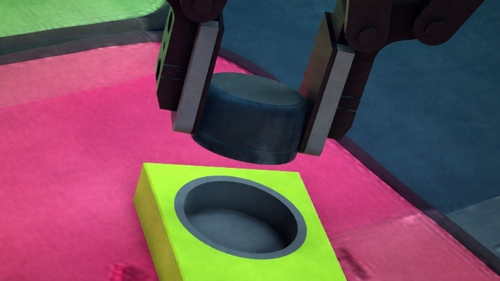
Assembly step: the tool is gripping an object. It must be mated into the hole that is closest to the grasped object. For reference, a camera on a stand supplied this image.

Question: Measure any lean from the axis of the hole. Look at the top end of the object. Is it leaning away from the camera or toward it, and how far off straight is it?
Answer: Away from the camera, 14.5 degrees
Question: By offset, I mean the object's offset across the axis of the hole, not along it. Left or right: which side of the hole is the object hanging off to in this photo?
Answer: left
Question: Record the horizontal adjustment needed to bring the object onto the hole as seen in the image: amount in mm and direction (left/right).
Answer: 6 mm right
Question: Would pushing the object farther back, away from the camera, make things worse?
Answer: No
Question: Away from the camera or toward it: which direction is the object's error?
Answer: Toward the camera.
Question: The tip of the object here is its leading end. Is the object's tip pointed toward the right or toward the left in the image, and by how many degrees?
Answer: Toward the right, 3.5°
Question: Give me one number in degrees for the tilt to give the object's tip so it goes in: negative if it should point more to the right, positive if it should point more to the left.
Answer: +3.5°
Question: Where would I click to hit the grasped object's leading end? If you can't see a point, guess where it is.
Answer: (242,145)
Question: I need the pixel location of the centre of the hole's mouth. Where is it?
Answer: (240,216)
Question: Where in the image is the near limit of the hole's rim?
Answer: (231,249)
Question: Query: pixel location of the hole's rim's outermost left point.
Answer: (184,199)
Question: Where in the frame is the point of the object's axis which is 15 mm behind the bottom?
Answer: (254,97)
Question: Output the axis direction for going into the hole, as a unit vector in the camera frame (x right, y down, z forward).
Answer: [-0.25, 0.81, 0.53]
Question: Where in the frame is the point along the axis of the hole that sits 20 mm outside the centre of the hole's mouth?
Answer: (257,162)
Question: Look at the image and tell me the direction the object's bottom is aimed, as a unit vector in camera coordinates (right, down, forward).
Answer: [-0.22, 0.93, 0.30]
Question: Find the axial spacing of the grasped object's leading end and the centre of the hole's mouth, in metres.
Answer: 0.028 m
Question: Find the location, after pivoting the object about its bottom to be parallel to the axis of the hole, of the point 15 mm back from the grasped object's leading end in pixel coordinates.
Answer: (255,102)
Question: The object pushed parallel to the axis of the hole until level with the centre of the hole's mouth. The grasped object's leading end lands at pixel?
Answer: (219,221)
